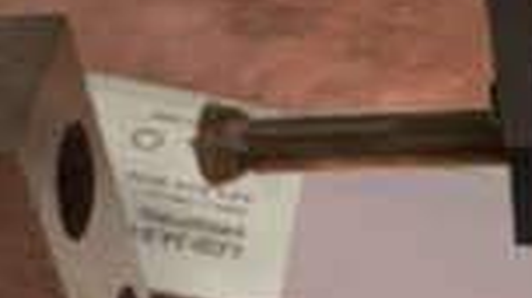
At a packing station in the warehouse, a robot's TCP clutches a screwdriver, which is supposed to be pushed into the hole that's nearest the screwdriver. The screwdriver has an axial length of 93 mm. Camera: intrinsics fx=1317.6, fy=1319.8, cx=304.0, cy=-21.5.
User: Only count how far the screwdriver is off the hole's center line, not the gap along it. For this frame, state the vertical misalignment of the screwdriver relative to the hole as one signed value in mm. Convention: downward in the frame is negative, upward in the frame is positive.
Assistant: +3 mm
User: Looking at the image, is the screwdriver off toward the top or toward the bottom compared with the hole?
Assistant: It's off toward the top of the image.
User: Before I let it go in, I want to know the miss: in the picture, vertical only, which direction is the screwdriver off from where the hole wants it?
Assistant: Up
